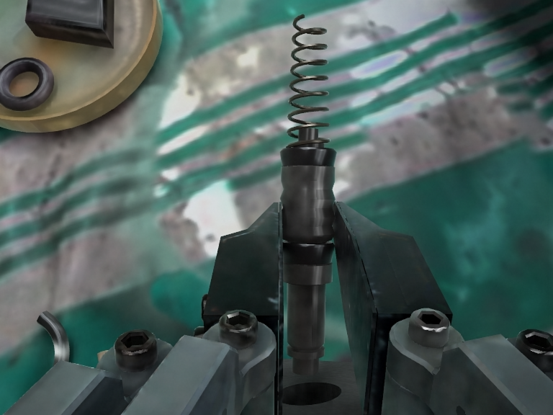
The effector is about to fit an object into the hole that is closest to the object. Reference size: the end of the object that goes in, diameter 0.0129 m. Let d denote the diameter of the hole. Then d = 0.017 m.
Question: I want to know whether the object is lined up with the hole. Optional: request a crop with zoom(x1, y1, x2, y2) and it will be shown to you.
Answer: zoom(210, 125, 500, 415)
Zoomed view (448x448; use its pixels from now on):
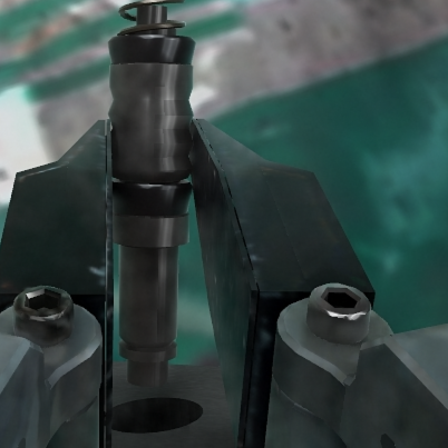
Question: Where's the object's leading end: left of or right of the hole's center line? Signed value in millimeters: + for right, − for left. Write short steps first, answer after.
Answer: Leading end at [147, 379], hole at [151, 414]
Gap along the axis ≈ 6.2 mm
Pushed straight in, it lands at [151, 417]
Its miss has a component of 0.8 px left
Scale that way ≈ 6.07 px/mm
Offset = 0.8 / 6.07 = 0.1 mm
Answer: -0.1
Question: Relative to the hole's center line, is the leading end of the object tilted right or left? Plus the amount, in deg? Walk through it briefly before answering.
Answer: Leading end at [147, 379]
50 mm back along its center line: [151, 75]
If it were straight, that would be at [116, 77]
The difference has a component of 34.7 px right
At about 6.12 px/mm, that's 34.7 / 6.12 = 5.7 mm
Its rear end leans asin(5.7 / 50) = 7° that way, so its leading end points left
Answer: Left, 7 deg
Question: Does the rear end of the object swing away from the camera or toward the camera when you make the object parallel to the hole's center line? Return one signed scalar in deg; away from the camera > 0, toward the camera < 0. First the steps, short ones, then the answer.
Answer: If it were straight, the object would be seen about 74° from end-on
It's seen about 71° from end-on
Its rear end leans 74 - 71 = 3° toward the camera, so its leading end points away from the camera
Answer: 3
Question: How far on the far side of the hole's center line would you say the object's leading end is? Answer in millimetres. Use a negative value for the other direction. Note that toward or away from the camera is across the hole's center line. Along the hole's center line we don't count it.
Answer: -1.7
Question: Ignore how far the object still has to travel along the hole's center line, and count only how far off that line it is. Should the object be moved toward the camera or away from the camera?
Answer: away from the camera
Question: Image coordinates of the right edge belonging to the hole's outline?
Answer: [203, 409]
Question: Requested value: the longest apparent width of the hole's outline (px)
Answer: 103 px
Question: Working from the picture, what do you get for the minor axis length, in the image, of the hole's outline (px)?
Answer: 34 px
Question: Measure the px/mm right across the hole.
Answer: 6.0
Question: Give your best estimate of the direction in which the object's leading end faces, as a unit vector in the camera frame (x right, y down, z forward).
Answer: [-0.01, 1.00, 0.03]
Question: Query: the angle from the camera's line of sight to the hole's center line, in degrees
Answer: 72 deg
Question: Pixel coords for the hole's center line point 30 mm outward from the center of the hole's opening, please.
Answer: [133, 234]
